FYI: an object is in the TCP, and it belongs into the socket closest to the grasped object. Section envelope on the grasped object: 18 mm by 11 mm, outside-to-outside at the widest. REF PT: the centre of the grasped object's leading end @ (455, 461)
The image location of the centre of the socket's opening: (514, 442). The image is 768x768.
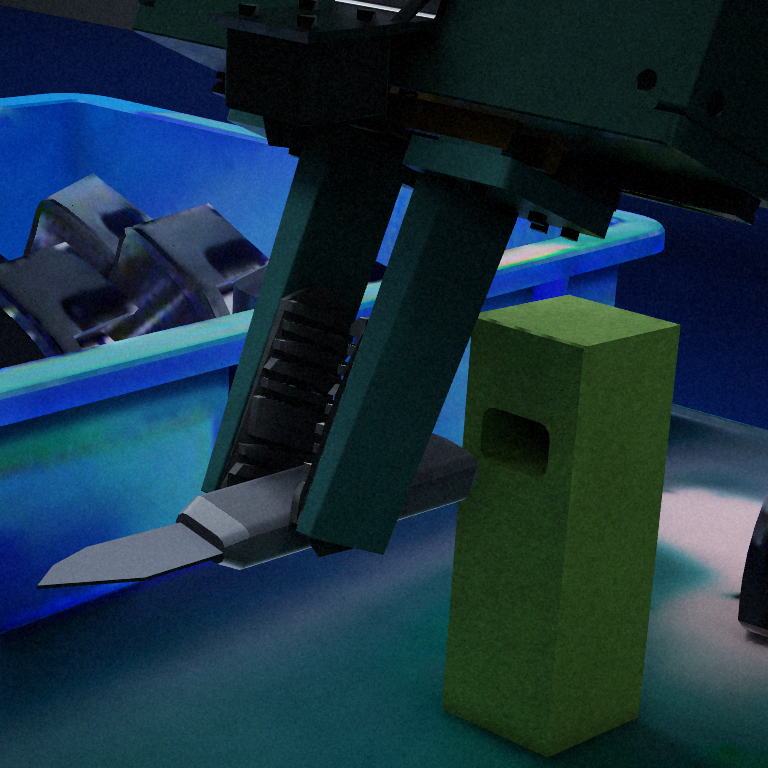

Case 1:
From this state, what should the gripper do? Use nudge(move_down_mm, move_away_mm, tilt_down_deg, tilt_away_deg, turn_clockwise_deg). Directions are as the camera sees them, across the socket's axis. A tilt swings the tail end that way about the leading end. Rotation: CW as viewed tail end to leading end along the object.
nudge(-0.5, -3.9, -1, 0, -11)
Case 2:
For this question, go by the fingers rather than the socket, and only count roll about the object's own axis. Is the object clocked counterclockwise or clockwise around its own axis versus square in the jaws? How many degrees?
clockwise, 10°
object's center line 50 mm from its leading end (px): (294, 509)
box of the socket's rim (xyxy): [479, 404, 551, 481]
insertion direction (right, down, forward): [0.69, -0.16, 0.70]
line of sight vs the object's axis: 44°
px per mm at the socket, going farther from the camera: 3.2
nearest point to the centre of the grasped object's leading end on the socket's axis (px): (466, 455)
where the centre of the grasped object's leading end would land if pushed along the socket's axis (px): (503, 448)
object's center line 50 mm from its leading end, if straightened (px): (293, 505)
